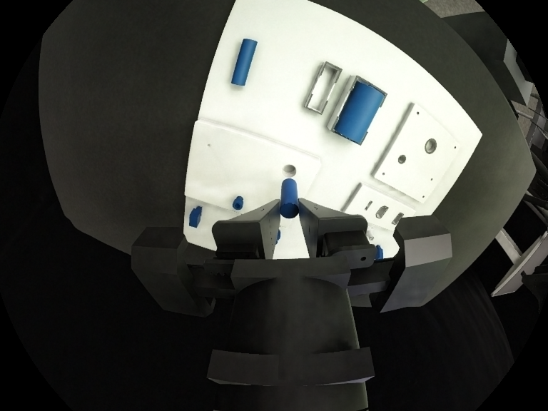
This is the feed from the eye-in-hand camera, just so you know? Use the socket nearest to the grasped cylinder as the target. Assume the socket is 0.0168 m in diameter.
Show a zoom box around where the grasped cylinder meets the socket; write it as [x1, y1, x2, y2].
[230, 150, 330, 250]
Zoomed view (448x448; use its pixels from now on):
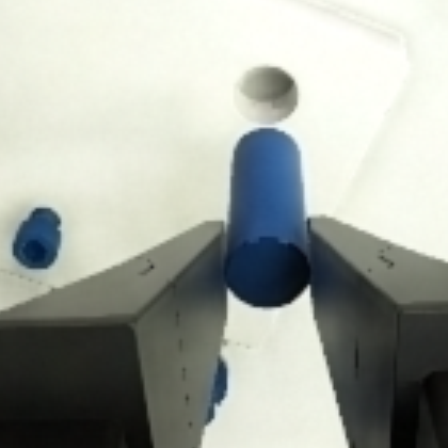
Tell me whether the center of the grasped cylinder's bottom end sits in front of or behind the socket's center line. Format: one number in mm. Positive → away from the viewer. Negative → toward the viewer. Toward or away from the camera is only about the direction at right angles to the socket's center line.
3.8
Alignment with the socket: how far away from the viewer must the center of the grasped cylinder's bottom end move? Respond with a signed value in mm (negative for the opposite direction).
-3.8
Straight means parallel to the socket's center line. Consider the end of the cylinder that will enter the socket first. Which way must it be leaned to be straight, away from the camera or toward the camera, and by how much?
Toward the camera, 4°
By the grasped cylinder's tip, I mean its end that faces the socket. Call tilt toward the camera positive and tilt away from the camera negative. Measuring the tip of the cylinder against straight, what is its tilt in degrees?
-4°
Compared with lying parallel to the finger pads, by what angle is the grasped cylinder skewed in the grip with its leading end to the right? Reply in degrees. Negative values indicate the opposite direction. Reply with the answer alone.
1
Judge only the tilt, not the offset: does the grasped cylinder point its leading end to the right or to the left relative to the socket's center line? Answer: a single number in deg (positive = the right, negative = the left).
1
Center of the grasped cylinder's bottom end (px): [266, 158]
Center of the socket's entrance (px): [265, 96]
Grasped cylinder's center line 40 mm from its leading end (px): [267, 249]
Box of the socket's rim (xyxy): [232, 66, 298, 125]
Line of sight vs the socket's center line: 26°
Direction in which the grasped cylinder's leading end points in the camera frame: [0.06, -0.53, 0.85]
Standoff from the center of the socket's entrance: 25.4 mm
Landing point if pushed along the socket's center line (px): [264, 109]
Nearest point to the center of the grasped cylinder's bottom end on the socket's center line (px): [267, 143]
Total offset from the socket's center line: 3.8 mm
